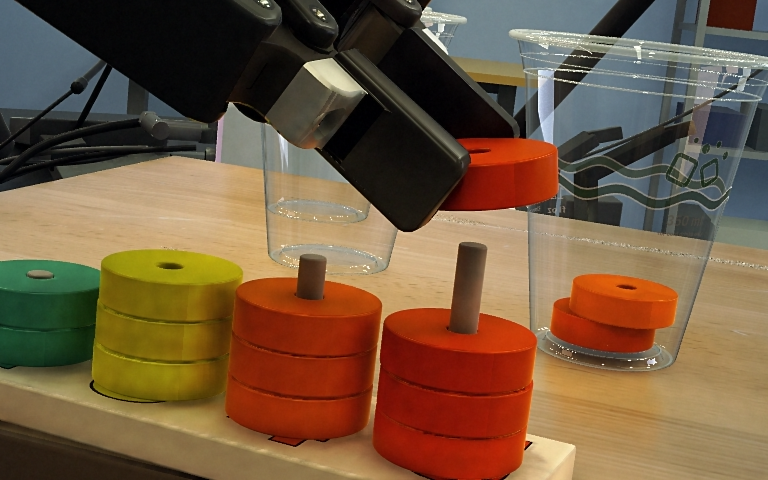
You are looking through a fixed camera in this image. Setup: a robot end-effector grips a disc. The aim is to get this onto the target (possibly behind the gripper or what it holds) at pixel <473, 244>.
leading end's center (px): (476, 194)
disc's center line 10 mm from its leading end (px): (475, 151)
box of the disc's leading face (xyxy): [395, 179, 557, 212]
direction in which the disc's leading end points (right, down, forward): [0.05, 0.97, 0.23]
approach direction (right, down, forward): [-0.11, 0.97, 0.20]
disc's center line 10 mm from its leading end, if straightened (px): (482, 151)
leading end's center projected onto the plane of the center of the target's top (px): (469, 250)

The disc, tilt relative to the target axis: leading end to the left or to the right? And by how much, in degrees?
right, 9 degrees

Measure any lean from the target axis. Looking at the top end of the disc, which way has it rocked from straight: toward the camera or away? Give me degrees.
Toward the camera, 2°

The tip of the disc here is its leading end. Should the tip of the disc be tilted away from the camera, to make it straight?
No

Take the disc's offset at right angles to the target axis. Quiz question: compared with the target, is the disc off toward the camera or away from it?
Toward it
